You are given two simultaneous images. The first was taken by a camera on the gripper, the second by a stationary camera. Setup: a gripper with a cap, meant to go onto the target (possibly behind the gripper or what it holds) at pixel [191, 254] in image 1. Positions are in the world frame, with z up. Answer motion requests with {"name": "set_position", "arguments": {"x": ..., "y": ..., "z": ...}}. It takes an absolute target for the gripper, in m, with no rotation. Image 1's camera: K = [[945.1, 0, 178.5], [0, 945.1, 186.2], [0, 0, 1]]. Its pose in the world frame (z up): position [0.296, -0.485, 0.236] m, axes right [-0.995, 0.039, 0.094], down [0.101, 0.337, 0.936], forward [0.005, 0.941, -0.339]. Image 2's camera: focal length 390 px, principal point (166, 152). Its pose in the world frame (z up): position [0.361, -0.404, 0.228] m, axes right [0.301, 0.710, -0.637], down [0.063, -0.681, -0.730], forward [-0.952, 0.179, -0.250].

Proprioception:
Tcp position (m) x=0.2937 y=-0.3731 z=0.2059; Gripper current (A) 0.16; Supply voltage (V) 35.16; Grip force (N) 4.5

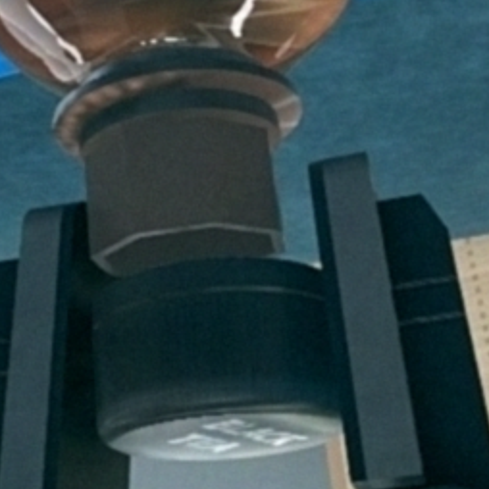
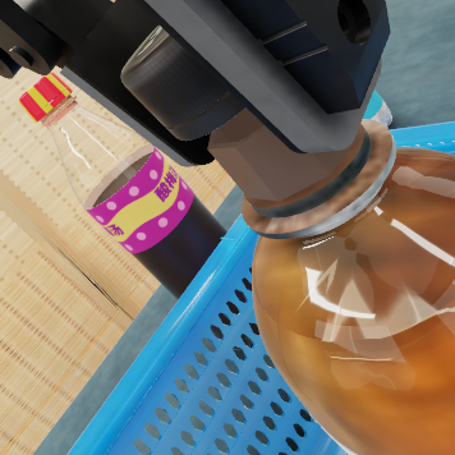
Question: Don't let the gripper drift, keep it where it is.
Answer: {"name": "set_position", "arguments": {"x": 0.2937, "y": -0.3731, "z": 0.2059}}

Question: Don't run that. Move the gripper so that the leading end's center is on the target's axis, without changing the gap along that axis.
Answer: {"name": "set_position", "arguments": {"x": 0.2962, "y": -0.3732, "z": 0.2059}}

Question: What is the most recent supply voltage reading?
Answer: 35.16 V
